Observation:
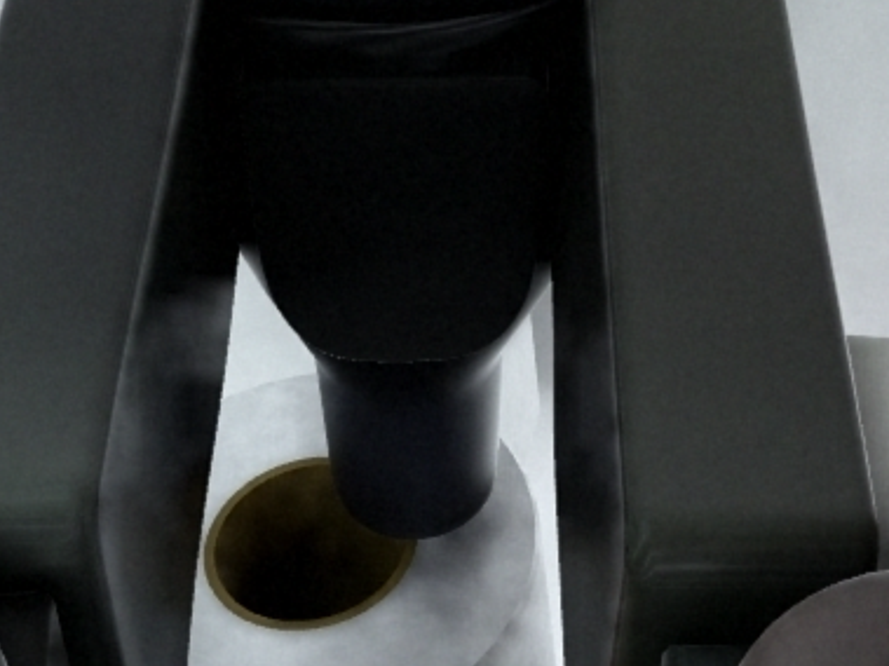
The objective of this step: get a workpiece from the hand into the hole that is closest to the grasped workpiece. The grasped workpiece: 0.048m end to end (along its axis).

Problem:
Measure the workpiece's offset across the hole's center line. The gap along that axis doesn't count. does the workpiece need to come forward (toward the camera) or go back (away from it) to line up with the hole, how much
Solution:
forward, 1.1 mm

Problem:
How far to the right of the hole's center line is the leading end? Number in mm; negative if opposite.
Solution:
7.7

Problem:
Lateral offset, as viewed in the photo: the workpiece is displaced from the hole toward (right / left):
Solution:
Right

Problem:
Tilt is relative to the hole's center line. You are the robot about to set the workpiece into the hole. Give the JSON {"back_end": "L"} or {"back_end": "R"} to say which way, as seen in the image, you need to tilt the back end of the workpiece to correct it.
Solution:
{"back_end": "L"}

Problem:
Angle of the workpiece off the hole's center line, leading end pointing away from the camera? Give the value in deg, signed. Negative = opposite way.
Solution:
11
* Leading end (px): (413, 469)
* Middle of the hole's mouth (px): (309, 540)
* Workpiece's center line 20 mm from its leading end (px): (408, 290)
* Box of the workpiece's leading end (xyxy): [331, 399, 496, 542]
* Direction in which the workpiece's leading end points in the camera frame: [0.04, 0.50, 0.86]
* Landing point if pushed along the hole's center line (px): (419, 499)
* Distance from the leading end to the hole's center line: 7.8 mm
